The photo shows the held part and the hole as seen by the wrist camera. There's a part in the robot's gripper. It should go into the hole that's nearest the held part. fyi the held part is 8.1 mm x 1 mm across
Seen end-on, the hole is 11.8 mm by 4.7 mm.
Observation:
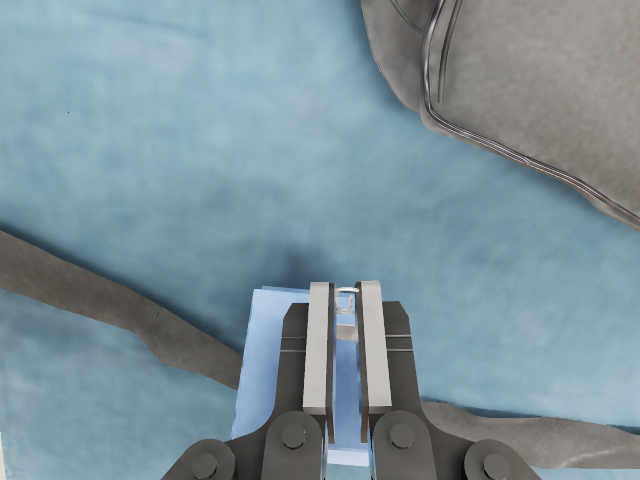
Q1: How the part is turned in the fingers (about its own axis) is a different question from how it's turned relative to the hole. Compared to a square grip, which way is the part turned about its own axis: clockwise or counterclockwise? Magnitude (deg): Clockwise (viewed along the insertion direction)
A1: 1 degree clockwise
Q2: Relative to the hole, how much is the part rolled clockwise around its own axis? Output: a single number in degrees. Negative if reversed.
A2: -3
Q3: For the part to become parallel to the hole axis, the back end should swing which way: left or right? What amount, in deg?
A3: 3 degrees right
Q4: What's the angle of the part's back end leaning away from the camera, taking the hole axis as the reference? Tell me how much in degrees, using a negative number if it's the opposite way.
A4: -15
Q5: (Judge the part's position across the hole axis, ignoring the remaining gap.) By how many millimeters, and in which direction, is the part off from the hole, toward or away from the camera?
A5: 2 mm away from the camera
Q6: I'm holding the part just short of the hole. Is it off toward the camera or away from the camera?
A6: It's off away from the camera.
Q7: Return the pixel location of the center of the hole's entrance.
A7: [340, 331]
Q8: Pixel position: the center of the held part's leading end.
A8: [345, 313]
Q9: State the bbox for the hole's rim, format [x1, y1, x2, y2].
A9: [322, 323, 357, 339]
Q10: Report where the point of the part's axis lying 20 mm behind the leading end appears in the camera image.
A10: [345, 297]
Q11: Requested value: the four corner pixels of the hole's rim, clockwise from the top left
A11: [323, 323], [357, 326], [357, 339], [322, 336]
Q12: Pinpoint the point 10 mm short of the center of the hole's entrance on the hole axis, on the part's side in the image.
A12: [343, 318]
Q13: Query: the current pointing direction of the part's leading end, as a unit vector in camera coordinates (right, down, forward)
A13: [0.05, 0.35, 0.94]
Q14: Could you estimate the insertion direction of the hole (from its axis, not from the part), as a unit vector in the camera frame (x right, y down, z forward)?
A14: [-0.08, 0.55, 0.83]
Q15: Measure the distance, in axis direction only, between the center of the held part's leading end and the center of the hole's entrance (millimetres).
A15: 11
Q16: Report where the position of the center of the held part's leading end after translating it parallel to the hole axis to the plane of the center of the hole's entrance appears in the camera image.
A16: [341, 327]
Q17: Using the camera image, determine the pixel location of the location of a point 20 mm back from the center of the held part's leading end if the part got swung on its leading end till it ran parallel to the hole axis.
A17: [353, 282]
